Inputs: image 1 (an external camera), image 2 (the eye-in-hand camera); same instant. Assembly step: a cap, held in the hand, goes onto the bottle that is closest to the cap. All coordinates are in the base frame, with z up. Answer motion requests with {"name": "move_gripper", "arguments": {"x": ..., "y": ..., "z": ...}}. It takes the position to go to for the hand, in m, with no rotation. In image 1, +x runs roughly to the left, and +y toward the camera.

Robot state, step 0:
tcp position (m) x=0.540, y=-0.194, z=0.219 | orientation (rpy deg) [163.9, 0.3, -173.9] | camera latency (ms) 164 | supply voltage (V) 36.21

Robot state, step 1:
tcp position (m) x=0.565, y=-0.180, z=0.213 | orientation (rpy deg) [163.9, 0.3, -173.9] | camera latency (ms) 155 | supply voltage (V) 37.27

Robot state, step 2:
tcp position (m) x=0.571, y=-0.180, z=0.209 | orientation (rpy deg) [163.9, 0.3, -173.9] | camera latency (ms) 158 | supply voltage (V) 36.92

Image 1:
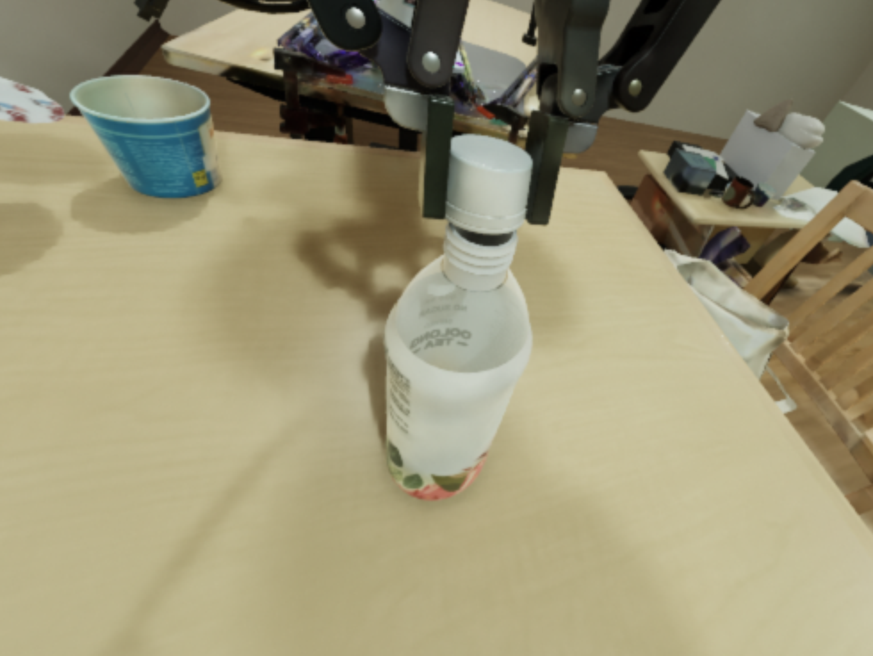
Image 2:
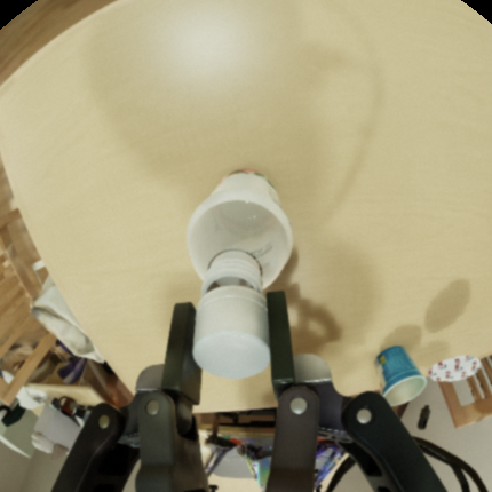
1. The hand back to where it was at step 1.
{"name": "move_gripper", "arguments": {"x": 0.565, "y": -0.180, "z": 0.213}}
